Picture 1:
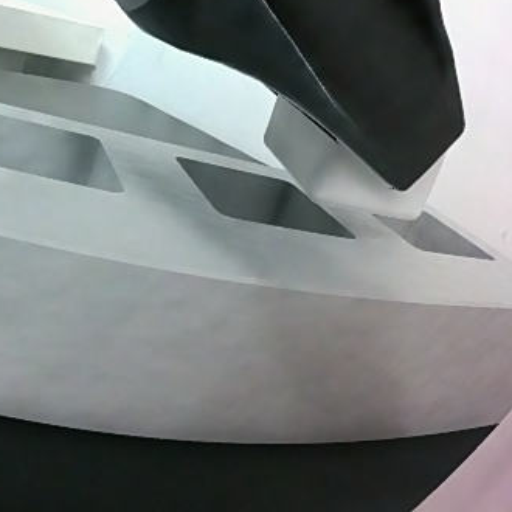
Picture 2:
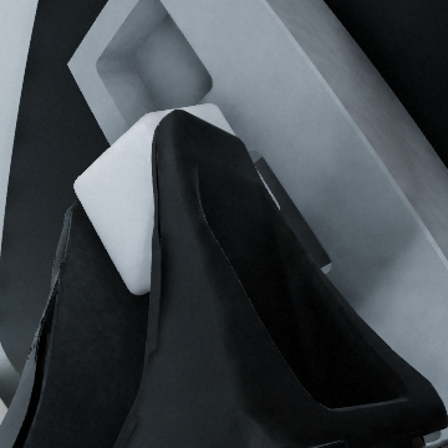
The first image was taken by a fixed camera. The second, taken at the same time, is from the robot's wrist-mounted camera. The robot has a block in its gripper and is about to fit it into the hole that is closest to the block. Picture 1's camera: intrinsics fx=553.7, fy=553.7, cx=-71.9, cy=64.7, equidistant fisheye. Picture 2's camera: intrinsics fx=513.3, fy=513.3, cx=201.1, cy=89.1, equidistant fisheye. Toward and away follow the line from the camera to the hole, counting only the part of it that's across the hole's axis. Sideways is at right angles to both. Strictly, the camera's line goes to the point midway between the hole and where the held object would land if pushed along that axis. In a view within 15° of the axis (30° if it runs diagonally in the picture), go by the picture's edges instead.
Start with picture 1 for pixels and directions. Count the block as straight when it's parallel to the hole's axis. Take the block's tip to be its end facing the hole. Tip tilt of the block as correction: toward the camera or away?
As correction, the tip should be tilted 6° toward the camera.
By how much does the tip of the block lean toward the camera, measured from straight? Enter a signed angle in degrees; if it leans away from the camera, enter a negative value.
-6°
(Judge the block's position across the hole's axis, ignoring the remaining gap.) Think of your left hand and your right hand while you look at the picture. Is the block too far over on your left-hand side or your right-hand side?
It's too far over on the right-hand side.
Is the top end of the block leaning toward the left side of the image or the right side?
Right side
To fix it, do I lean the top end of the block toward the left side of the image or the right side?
Left side
